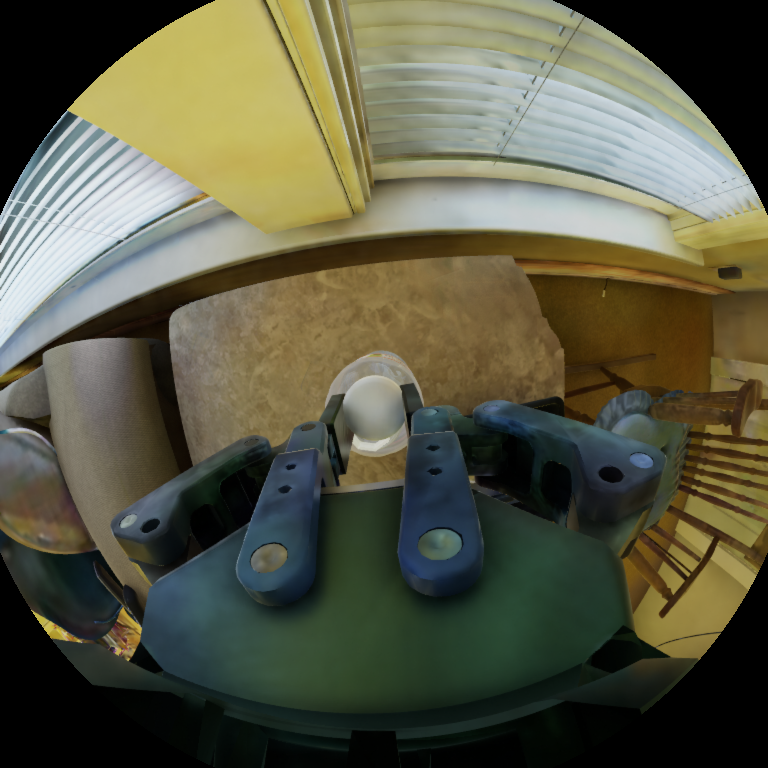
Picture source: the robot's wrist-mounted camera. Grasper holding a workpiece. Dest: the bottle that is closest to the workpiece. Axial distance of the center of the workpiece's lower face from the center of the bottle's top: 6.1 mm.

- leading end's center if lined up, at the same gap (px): (367, 434)
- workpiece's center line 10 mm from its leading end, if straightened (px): (373, 411)

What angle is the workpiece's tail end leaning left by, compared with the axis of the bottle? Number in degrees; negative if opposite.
0
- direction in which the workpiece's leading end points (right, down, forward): [0.00, -0.09, 1.00]
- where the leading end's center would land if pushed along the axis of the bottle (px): (376, 403)
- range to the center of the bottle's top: 14.2 cm

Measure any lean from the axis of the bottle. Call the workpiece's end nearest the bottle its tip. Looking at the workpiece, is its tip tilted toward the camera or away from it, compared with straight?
away

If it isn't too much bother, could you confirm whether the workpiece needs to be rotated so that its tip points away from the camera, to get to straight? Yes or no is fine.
No

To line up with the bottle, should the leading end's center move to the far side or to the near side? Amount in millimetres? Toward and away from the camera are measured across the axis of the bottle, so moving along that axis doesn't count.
14.2 mm to the far side

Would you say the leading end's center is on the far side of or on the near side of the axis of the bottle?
near side
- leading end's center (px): (375, 406)
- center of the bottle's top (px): (368, 430)
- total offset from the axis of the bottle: 14.2 mm
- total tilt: 4 deg
